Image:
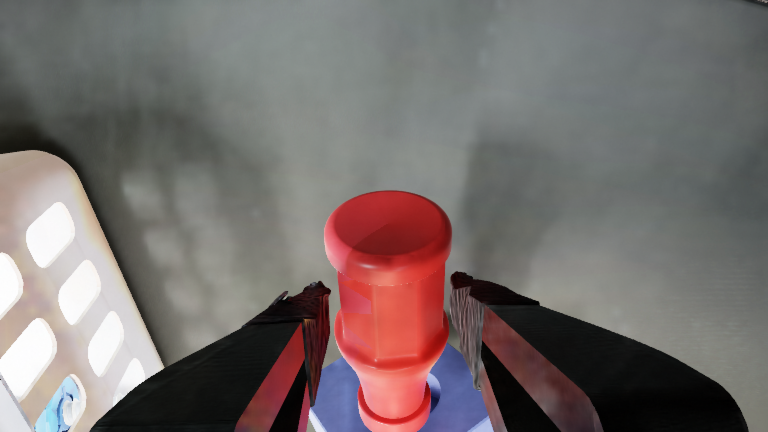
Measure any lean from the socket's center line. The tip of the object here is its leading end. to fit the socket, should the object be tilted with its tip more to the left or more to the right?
right

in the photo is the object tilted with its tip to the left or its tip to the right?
left

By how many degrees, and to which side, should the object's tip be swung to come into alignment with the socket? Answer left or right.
12 degrees, right

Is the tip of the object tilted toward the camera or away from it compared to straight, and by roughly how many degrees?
Away from the camera, 13°

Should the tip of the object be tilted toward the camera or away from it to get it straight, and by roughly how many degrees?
Toward the camera, 13°

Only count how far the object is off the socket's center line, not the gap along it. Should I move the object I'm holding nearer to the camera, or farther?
I should move it farther.
